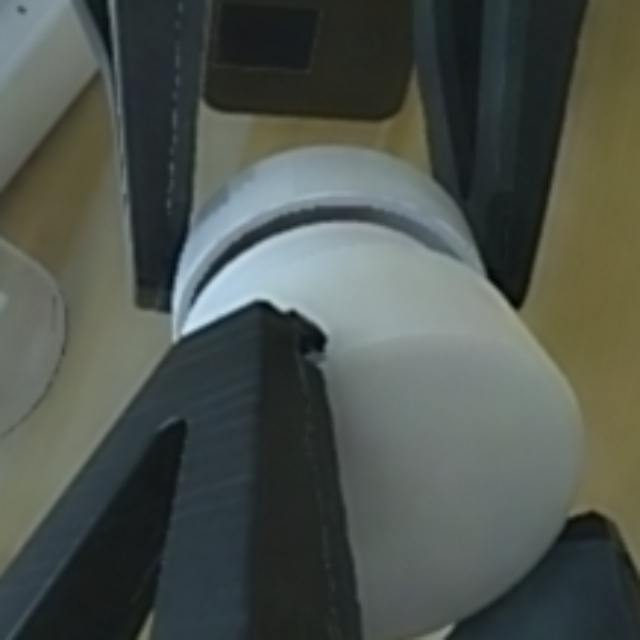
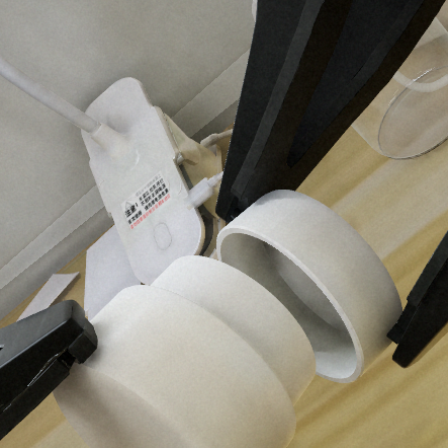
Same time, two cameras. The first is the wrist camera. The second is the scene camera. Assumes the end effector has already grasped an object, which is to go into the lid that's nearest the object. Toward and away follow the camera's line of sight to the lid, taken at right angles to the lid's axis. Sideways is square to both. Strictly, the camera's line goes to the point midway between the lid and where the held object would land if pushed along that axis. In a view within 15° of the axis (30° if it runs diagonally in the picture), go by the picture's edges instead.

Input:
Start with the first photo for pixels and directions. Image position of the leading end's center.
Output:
(325, 356)
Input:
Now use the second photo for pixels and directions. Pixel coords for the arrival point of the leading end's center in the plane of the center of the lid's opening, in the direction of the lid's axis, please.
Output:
(277, 289)
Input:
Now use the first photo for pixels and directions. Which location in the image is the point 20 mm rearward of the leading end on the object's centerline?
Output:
(384, 481)
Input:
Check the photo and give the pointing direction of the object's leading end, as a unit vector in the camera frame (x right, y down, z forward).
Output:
[-0.20, -0.31, 0.93]
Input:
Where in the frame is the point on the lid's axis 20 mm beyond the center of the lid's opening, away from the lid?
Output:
(353, 460)
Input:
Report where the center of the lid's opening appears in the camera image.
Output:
(334, 332)
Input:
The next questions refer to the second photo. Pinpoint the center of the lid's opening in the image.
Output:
(285, 307)
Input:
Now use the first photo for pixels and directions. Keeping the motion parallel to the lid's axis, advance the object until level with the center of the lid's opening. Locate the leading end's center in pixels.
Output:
(318, 304)
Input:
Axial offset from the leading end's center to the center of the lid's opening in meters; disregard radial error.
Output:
0.0088 m
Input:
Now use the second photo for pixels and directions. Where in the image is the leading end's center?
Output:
(238, 325)
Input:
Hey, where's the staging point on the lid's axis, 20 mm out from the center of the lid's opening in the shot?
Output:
(196, 392)
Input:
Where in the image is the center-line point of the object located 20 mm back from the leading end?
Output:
(155, 425)
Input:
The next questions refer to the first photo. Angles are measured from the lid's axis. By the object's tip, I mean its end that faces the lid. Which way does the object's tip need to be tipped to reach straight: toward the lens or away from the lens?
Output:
Toward the lens, by 3°.
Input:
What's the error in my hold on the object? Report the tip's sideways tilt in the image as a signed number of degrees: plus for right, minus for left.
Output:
-10°
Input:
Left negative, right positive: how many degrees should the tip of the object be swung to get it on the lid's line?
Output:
10°
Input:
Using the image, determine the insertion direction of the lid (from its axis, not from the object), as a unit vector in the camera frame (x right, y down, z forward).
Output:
[-0.03, -0.39, 0.92]
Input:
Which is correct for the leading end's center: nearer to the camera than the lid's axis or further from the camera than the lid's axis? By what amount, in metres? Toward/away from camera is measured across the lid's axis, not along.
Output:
Nearer, 0.0039 m
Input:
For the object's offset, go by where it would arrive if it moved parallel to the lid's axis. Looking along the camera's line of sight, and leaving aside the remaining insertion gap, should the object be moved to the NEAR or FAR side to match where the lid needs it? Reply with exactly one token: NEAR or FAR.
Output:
FAR
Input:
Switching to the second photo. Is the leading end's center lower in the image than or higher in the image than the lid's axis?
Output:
Higher
